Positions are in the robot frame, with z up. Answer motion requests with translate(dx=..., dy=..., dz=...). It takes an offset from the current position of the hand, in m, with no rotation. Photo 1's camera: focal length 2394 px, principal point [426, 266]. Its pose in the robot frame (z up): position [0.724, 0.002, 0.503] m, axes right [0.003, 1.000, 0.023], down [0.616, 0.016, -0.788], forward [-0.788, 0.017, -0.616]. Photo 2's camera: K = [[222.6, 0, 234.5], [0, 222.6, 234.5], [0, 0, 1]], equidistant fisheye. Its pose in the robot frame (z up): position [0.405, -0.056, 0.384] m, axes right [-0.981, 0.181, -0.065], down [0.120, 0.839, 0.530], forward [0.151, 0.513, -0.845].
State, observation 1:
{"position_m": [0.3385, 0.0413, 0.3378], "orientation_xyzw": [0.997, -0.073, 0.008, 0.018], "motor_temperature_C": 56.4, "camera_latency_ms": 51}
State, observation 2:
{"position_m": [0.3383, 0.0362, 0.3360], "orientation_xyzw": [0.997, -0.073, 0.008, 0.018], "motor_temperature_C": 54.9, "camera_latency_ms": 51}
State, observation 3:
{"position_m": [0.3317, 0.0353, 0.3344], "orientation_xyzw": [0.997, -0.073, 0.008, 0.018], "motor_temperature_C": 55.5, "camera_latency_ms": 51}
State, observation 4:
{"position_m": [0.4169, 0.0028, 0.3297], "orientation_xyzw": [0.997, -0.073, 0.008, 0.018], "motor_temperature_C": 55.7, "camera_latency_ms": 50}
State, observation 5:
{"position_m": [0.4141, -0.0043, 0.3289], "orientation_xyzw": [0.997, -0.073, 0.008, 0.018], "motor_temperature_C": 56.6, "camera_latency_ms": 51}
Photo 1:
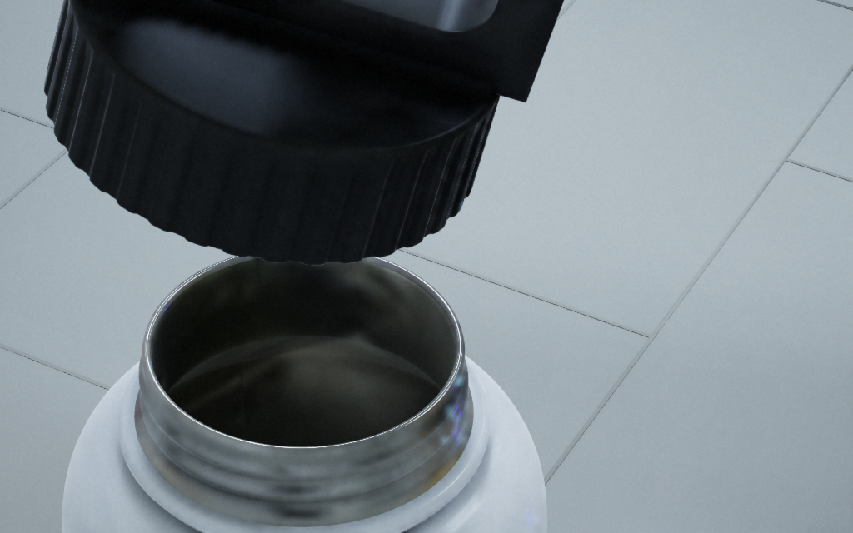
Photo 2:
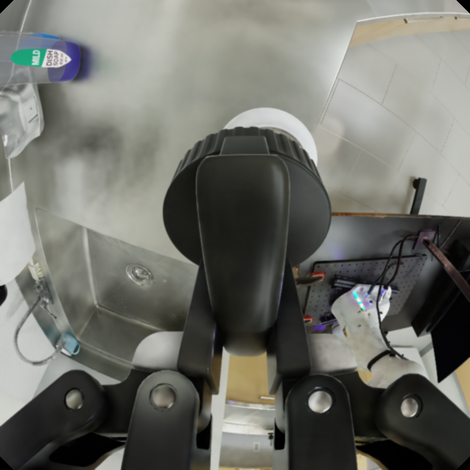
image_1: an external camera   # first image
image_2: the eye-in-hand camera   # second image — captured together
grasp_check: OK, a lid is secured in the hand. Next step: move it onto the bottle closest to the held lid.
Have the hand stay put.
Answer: translate(dx=0.0000, dy=0.0000, dz=0.0000)
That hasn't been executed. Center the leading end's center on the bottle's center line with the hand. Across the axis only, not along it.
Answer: translate(dx=-0.0143, dy=0.0055, dz=0.0000)
